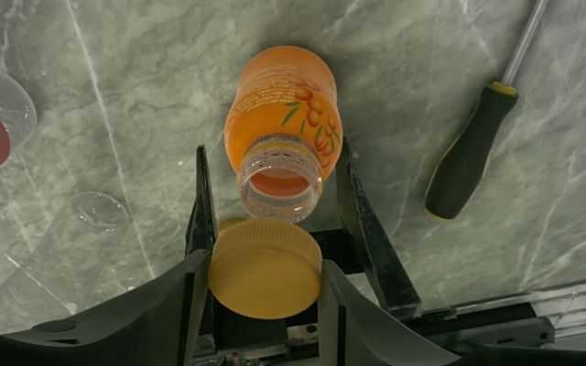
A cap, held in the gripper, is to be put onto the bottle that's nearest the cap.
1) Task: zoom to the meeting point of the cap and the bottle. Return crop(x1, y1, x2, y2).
crop(180, 110, 380, 310)
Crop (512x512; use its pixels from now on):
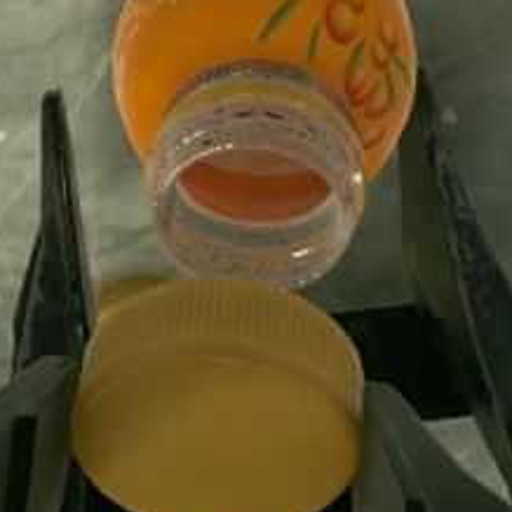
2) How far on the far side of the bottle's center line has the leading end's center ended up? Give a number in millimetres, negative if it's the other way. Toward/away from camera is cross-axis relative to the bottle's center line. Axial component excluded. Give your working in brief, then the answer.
Leading end at [223, 380], bottle at [252, 224]
Gap along the axis ≈ 34.5 mm
Pushed straight on, it lands at [238, 231]
Its miss has a component of 8.0 px away from the camera
Scale that way ≈ 4.48 px/mm
Offset = 8.0 / 4.48 = 1.8 mm
So: +1.8
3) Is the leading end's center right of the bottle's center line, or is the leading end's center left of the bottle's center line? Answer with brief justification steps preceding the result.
Leading end at [223, 380], bottle at [252, 224]
Gap along the axis ≈ 34.5 mm
Pushed straight on, it lands at [238, 231]
Its miss has a component of 13.3 px left
Scale that way ≈ 5.8 px/mm
Offset = 13.3 / 5.8 = 2.3 mm
So: Left
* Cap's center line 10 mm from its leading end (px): [217, 434]
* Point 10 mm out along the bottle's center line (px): [249, 262]
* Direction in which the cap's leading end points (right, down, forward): [0.04, -0.59, 0.81]
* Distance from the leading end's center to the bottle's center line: 2.9 mm
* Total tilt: 1°
